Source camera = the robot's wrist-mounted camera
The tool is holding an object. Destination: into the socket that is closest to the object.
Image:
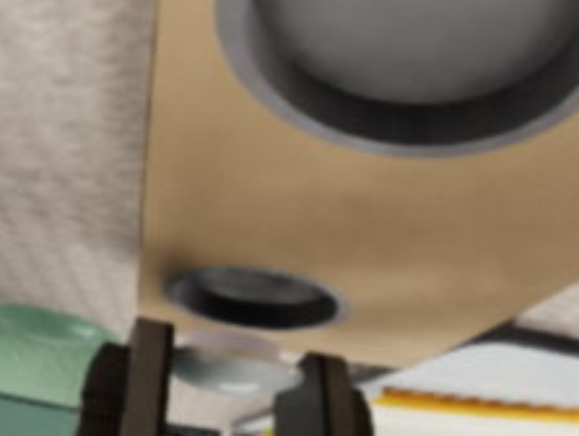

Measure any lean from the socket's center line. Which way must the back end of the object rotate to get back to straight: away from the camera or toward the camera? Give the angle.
Toward the camera, 2°
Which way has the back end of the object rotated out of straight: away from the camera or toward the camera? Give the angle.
Away from the camera, 2°
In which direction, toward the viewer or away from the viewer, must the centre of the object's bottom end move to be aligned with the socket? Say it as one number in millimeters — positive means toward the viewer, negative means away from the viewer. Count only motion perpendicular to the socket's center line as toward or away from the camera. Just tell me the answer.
-0.9
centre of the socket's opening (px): [256, 303]
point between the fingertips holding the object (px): [228, 387]
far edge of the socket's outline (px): [252, 327]
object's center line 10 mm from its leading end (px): [226, 391]
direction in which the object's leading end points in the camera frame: [0.12, -0.92, 0.37]
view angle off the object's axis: 77 deg
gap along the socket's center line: 9.1 mm
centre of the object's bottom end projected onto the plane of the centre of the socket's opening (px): [238, 300]
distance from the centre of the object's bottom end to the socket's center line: 3.8 mm
